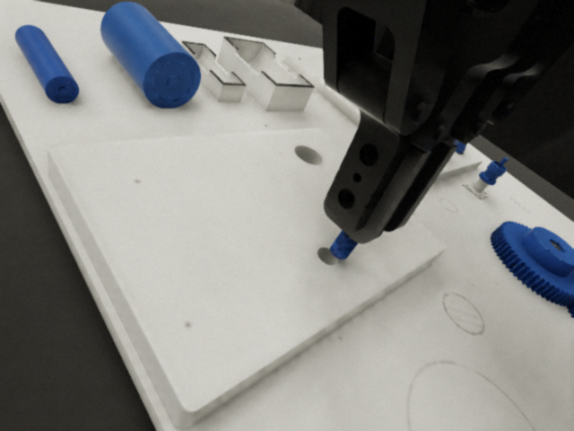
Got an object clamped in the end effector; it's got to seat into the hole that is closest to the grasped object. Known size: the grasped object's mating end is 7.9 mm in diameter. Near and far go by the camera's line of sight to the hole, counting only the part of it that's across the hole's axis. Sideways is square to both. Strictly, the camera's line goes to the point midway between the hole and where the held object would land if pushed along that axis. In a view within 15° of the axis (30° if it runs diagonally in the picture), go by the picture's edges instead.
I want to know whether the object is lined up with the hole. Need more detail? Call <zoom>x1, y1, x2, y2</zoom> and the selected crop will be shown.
<zoom>300, 200, 400, 300</zoom>
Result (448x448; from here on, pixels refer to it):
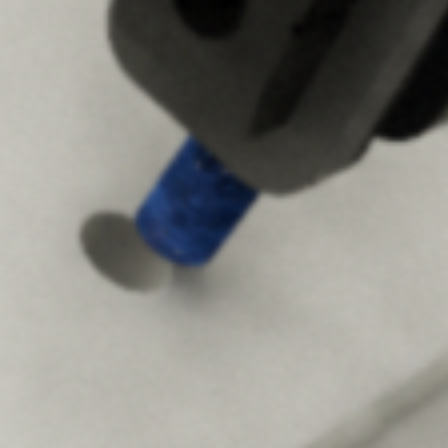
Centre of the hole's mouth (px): x=126, y=250
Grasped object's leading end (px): x=174, y=234
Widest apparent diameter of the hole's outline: 102 px
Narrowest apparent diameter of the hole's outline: 64 px
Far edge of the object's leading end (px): x=190, y=212
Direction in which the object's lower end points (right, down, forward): [-0.37, 0.70, 0.61]
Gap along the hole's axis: 3 mm
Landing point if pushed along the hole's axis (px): x=160, y=252

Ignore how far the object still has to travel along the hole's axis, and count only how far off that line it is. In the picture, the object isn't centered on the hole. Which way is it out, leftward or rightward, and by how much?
Rightward, 3 mm

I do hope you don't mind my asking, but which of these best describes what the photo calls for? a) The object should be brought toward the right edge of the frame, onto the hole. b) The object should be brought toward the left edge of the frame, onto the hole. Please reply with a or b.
b

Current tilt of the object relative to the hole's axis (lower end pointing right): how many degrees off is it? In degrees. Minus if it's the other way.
0

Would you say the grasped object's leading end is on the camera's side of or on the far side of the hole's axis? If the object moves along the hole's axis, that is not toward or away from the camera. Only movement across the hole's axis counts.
Far side

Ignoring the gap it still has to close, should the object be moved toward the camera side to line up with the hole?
Yes
